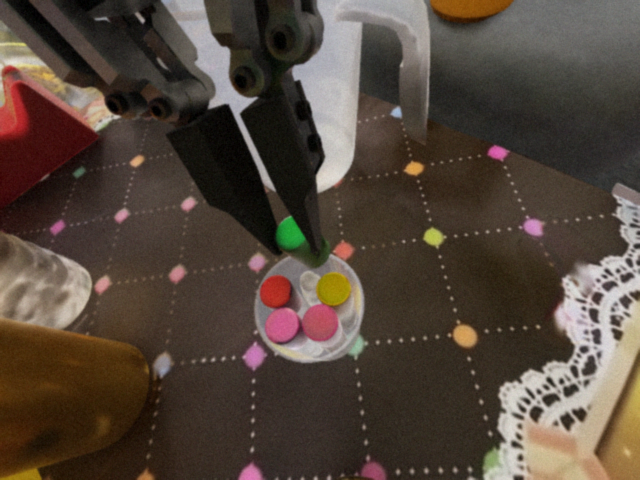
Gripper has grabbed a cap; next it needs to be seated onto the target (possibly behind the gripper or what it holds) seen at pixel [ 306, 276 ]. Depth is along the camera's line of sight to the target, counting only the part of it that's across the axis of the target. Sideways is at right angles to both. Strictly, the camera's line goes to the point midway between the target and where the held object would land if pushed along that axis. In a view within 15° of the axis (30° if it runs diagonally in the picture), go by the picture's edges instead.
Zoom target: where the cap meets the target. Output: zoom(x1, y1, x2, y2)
zoom(270, 190, 370, 290)
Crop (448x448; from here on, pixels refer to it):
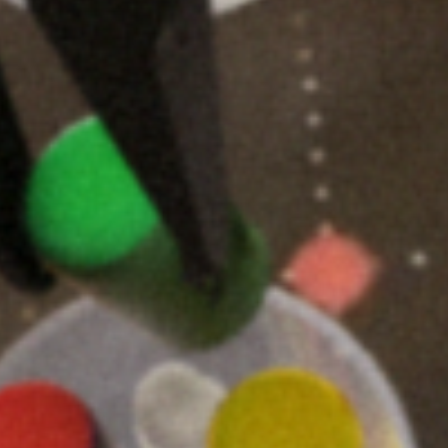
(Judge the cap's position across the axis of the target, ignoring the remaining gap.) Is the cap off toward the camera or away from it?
away
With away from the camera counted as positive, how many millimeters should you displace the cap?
-3 mm
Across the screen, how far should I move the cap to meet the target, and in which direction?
9 mm to the left
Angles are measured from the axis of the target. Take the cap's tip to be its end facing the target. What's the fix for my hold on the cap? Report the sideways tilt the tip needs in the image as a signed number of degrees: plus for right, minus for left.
-12°
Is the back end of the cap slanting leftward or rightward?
It slants leftward.
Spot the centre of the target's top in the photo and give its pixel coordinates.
(165, 389)
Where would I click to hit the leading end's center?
(196, 278)
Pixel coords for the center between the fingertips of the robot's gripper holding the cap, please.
(142, 280)
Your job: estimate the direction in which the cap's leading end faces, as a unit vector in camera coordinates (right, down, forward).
[0.36, 0.37, 0.85]
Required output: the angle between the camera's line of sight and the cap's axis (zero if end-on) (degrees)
31
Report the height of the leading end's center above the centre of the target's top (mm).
15
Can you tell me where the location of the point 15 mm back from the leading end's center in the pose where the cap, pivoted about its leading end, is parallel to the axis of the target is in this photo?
(168, 215)
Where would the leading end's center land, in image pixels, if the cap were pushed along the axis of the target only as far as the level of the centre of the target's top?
(220, 330)
